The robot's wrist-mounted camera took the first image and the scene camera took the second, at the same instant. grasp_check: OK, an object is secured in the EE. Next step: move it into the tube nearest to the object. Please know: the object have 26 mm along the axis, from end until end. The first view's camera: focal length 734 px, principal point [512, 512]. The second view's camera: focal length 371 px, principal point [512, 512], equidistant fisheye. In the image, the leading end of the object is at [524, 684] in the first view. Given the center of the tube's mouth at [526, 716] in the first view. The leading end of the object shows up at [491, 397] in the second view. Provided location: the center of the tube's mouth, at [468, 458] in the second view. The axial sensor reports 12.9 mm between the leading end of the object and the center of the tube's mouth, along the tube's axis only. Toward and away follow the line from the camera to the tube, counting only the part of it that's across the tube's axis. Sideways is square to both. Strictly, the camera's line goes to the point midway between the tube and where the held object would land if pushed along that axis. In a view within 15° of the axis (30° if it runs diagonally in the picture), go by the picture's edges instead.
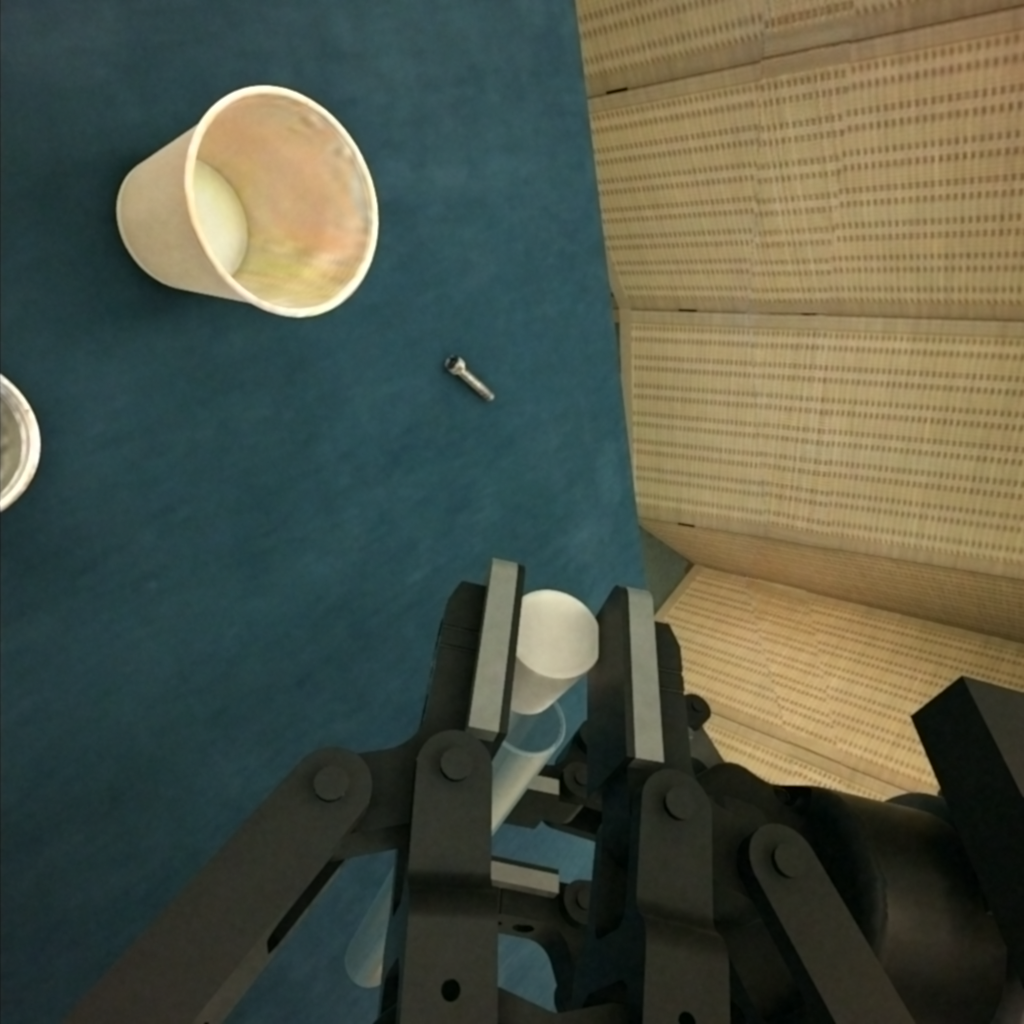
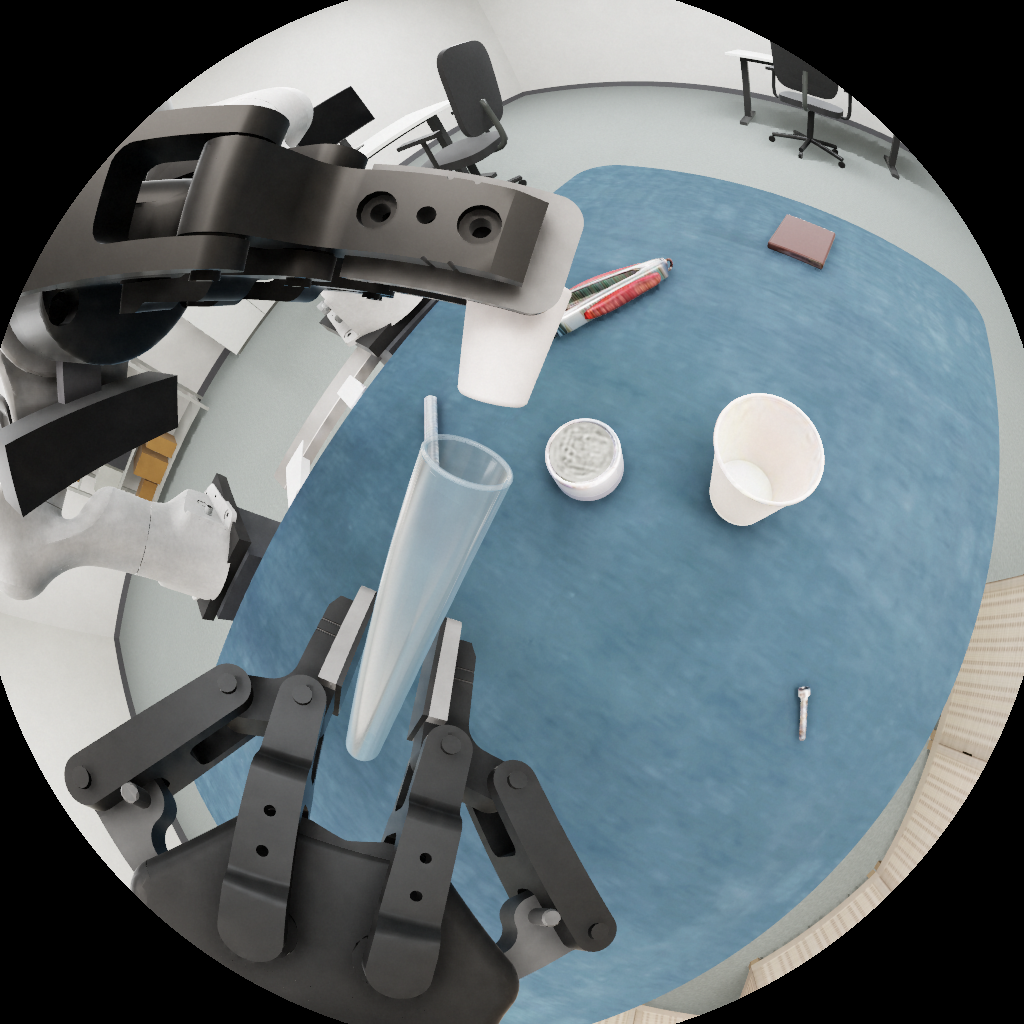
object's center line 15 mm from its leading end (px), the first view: [540, 655]
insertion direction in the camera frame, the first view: [-0.33, 0.70, 0.63]
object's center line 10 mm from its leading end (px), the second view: [503, 352]
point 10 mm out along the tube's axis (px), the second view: [486, 417]
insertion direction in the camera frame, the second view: [-0.40, 0.77, 0.50]
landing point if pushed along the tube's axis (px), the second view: [470, 448]
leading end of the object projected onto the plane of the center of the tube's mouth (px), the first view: [506, 713]
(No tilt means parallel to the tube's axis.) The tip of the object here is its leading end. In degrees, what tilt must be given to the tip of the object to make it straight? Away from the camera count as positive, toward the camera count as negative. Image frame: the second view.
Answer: +5°
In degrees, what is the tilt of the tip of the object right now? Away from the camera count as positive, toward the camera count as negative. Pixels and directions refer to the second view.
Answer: -5°
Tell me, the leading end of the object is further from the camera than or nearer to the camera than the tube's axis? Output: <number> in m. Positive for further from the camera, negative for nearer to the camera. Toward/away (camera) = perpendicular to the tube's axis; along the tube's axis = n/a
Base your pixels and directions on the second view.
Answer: 0.0052
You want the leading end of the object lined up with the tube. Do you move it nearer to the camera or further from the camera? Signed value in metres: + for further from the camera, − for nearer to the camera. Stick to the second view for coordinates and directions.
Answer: -0.0052
